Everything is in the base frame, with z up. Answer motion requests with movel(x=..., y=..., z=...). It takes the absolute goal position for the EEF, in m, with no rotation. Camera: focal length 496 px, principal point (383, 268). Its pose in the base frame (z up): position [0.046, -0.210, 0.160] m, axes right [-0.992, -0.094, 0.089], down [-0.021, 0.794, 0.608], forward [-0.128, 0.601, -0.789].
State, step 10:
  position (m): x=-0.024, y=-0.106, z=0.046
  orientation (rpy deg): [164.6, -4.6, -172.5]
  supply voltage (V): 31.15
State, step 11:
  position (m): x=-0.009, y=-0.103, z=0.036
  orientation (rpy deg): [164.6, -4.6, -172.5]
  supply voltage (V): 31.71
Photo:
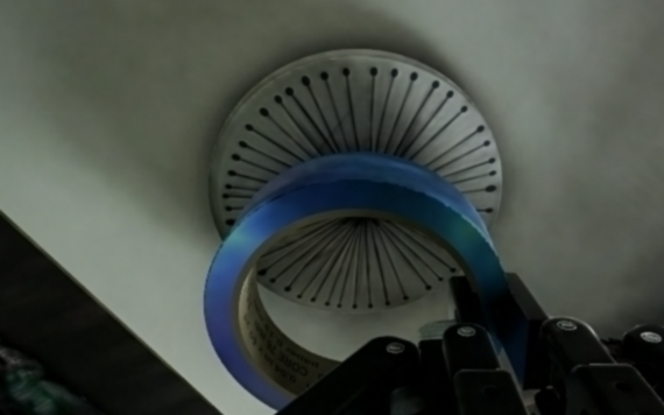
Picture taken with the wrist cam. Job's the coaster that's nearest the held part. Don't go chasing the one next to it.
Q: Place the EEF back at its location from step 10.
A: movel(x=-0.024, y=-0.106, z=0.046)
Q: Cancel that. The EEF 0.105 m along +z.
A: movel(x=-0.009, y=-0.103, z=0.141)
